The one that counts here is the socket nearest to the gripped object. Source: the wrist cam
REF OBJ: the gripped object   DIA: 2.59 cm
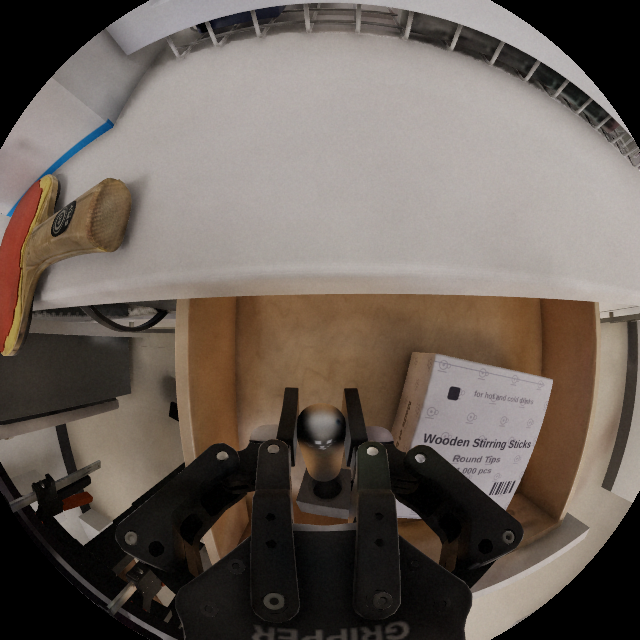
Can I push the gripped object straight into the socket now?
Not yet. Swing the gripped object's back end 12.0° away from the camera, pivoting on its leading end. Move the gripped object 4 mm towards the camera. Then guide it straight in.
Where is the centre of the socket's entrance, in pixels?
[326, 485]
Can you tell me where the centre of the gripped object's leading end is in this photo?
[323, 466]
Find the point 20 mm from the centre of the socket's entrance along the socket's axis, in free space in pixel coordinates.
[325, 476]
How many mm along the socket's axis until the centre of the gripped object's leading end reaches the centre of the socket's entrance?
32 mm
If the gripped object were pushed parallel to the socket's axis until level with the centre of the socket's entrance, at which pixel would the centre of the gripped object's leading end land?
[326, 481]
